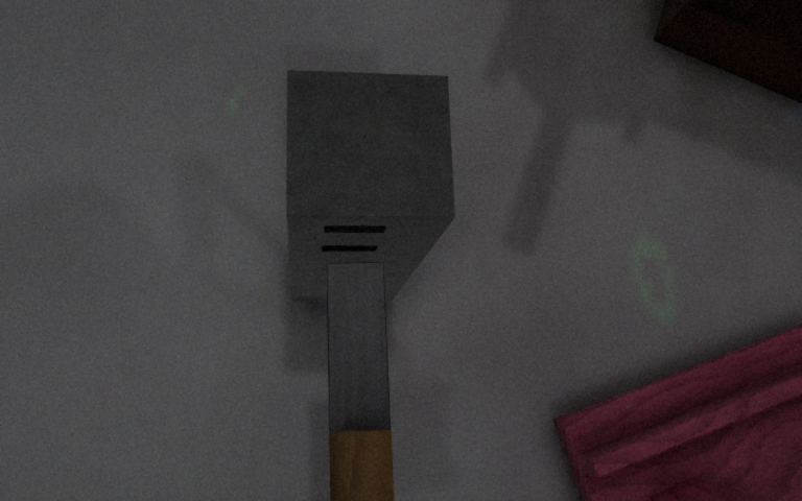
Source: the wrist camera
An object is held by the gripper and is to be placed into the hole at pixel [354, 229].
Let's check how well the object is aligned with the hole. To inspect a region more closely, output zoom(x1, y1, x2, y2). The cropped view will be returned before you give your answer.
zoom(250, 150, 540, 440)
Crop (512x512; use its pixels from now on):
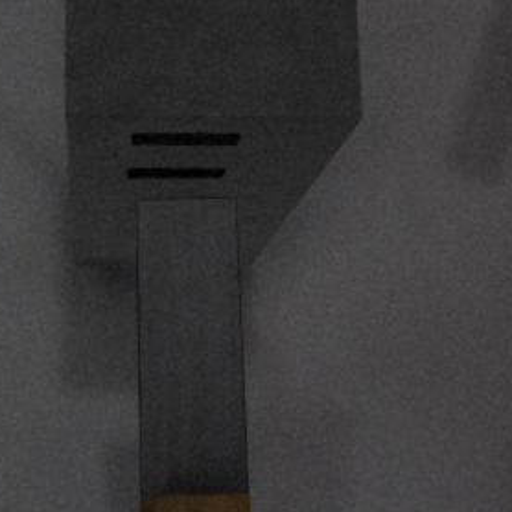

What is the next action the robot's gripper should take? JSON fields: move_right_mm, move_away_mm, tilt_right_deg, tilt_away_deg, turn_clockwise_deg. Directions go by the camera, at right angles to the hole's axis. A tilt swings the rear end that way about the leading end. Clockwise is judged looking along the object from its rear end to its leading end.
{"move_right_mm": 0.1, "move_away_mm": 6.1, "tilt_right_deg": -1, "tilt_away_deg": 0, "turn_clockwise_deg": 2}
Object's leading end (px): (185,200)
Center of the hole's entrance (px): (185,139)
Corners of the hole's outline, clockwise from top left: (131,132), (242,133), (237,145), (130,145)
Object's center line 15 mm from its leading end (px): (190,353)
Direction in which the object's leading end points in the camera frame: [-0.04, -0.97, 0.23]
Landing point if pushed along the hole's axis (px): (184,123)
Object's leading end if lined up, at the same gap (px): (186,213)
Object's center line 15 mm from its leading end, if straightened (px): (188,353)
